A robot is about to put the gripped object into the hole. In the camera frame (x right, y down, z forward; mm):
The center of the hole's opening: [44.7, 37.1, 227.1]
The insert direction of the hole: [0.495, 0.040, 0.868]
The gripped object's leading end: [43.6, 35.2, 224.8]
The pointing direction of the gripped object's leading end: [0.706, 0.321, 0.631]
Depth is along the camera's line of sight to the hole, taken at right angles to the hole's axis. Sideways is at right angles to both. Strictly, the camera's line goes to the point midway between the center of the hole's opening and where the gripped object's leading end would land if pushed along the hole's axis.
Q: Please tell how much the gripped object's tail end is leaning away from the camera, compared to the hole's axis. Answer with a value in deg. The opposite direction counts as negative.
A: +11

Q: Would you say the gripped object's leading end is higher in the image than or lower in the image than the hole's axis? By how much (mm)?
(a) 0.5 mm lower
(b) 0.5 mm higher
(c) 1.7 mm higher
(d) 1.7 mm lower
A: c

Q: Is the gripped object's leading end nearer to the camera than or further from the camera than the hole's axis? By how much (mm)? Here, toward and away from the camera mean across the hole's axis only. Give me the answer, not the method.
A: 0.8 mm nearer

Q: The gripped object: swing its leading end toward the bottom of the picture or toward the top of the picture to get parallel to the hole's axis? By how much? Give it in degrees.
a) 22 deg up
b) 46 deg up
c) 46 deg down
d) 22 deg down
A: a
